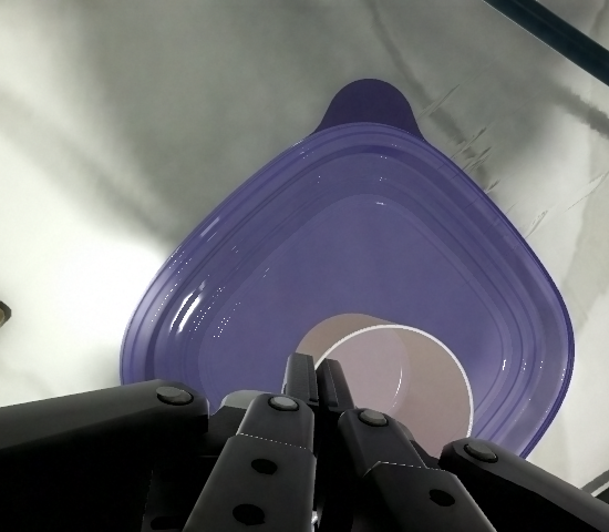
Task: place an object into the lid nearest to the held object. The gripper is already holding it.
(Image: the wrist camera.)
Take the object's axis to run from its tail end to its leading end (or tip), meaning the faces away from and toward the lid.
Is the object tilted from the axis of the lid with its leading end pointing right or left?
right
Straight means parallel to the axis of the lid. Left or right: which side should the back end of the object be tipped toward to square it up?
Right
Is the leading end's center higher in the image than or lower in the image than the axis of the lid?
higher
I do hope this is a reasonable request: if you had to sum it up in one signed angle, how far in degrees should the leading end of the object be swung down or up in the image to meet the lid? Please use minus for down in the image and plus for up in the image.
+2.5°
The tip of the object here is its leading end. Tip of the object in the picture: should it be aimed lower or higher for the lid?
higher
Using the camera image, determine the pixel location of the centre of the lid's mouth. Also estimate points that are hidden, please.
(371, 364)
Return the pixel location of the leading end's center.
(349, 372)
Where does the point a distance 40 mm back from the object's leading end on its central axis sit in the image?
(380, 406)
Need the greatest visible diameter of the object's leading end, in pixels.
119 px
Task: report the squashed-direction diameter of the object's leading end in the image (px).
113 px
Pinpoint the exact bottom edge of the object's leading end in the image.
(350, 431)
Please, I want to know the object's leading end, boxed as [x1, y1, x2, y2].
[290, 313, 406, 431]
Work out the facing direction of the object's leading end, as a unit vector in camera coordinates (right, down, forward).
[-0.16, -0.01, 0.99]
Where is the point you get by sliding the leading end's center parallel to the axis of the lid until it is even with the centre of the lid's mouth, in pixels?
(340, 362)
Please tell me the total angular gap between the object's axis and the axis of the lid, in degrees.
3.0 degrees
